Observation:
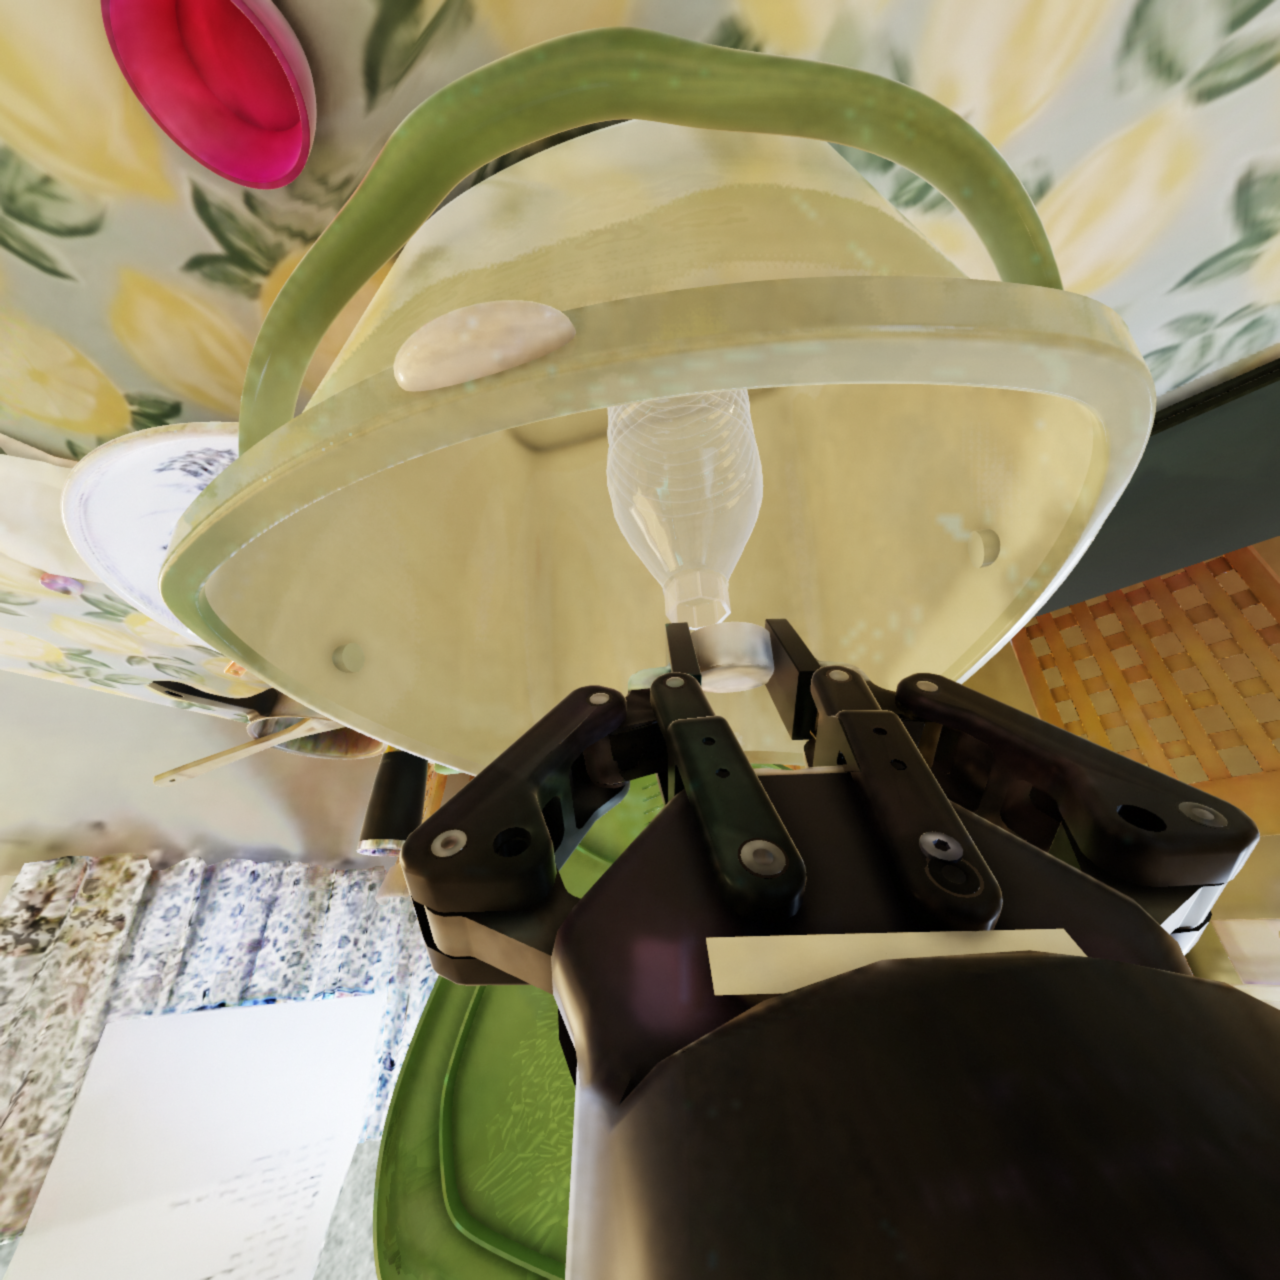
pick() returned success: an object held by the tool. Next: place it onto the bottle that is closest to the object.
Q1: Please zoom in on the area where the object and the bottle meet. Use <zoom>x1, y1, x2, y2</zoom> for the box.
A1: <zoom>600, 500, 810, 710</zoom>
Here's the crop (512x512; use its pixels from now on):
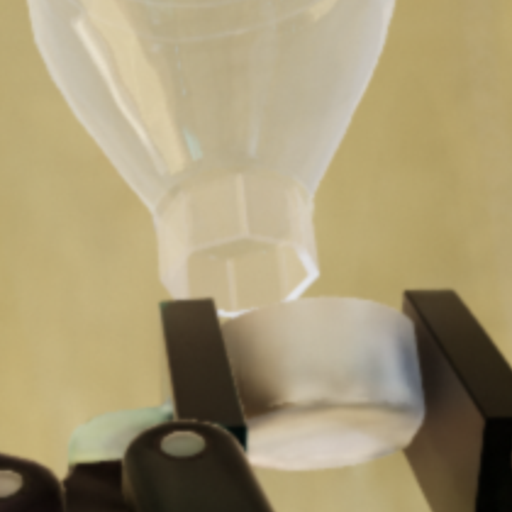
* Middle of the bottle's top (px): (239, 277)
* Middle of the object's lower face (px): (307, 338)
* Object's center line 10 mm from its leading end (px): (315, 409)
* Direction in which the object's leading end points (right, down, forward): [-0.03, -0.92, 0.40]
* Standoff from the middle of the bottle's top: 16.6 mm
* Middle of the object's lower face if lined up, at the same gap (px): (249, 378)
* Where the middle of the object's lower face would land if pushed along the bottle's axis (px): (294, 234)
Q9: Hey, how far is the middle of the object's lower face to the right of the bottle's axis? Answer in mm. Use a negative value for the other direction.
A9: +8.4
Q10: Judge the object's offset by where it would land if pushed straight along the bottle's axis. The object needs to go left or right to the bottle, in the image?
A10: Left
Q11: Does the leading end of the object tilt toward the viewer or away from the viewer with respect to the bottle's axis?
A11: Toward
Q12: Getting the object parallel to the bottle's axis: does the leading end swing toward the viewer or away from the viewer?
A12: Away
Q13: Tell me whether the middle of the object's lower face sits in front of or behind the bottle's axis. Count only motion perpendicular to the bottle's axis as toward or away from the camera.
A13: In front
